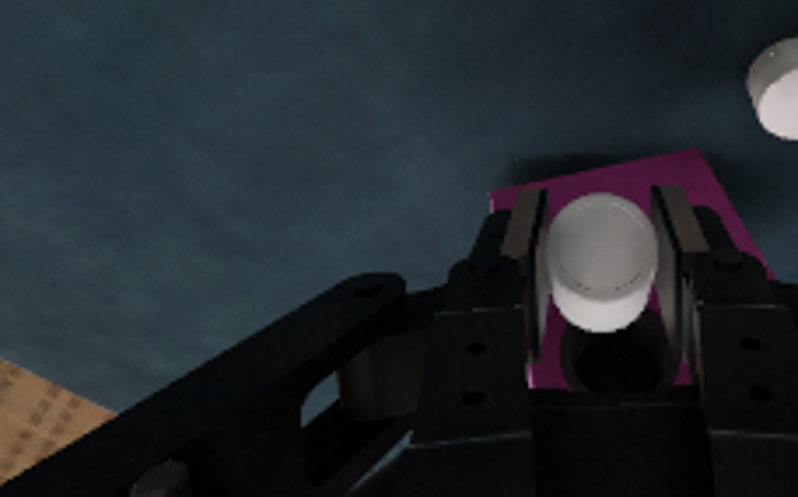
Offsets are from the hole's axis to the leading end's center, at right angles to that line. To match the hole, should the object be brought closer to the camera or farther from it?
Closer
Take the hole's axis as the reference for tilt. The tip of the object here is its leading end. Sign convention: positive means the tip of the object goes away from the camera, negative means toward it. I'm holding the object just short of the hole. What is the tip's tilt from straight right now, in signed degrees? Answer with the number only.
17
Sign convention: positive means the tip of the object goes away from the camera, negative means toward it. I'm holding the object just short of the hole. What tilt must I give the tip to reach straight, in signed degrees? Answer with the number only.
-17
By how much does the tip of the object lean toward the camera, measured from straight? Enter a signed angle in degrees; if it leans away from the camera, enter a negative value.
-17°
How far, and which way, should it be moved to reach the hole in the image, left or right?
5.5 mm right
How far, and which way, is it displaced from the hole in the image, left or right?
5.5 mm left
